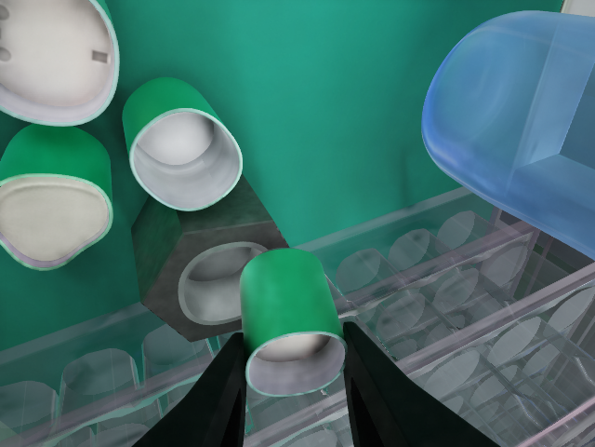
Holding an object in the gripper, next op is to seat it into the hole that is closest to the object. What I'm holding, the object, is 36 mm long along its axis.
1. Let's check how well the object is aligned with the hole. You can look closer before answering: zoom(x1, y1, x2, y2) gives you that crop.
zoom(150, 180, 410, 440)
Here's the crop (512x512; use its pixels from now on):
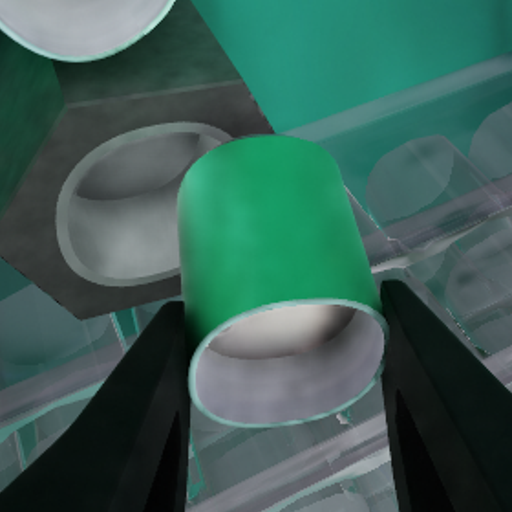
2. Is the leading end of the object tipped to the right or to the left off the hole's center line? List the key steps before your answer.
Leading end at (256, 185)
30 mm back along its center line: (284, 334)
If it were straight, that would be at (332, 318)
The difference has a component of 50.6 px to the left
At about 6.97 px/mm, that's 50.6 / 6.97 = 7.3 mm
Its tail end leans asin(7.3 / 30) = 14° that way, so its leading end points to the right
So: right
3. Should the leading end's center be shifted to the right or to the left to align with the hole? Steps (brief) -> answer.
Leading end at (256, 185), hole at (157, 209)
Gap along the axis ≈ 2.9 mm
Pushed straight in, it lands at (250, 174)
Its miss has a component of 98.9 px to the right
Scale that way ≈ 5.79 px/mm
Offset = 98.9 / 5.79 = 17.1 mm
So: left
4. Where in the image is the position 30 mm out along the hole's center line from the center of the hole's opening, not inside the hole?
(214, 350)
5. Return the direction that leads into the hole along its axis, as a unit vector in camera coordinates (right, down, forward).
[-0.40, -0.54, 0.74]
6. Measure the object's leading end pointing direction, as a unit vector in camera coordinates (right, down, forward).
[-0.17, -0.61, 0.77]
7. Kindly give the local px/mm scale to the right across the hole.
6.0
